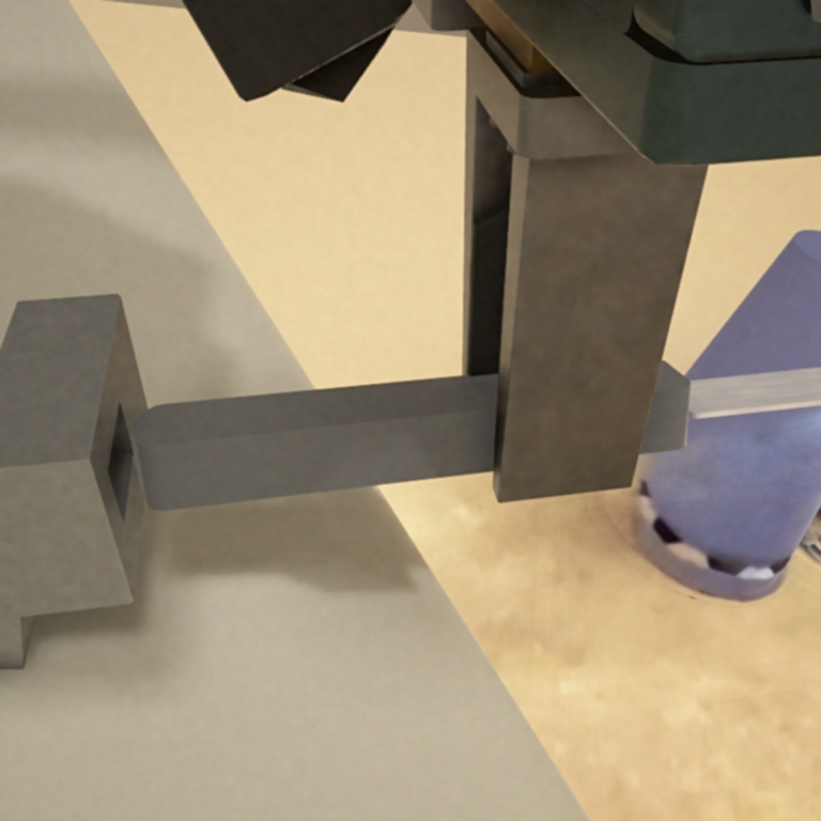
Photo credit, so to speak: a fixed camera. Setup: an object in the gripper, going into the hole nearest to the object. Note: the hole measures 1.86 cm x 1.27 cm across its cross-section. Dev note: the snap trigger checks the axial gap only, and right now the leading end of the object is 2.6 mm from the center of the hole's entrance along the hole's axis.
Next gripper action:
Roll the object 16° counterclockwise, as seen from its rear end. Move the object 1.8 mm farther from the camera. Then push it straight in.
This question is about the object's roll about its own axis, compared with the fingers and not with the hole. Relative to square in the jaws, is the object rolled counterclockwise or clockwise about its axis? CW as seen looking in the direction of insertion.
clockwise
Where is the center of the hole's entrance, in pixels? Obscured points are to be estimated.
(121, 461)
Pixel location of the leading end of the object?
(134, 458)
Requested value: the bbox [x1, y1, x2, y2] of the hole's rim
[107, 399, 133, 525]
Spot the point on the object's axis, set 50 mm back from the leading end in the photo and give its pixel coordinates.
(420, 427)
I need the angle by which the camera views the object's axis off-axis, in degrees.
79°
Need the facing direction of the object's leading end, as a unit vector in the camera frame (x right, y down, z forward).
[-0.99, 0.10, -0.12]
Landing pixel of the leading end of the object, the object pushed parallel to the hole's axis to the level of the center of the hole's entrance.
(119, 459)
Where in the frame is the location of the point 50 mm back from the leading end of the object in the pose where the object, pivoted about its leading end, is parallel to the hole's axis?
(421, 430)
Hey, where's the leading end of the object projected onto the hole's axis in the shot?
(137, 459)
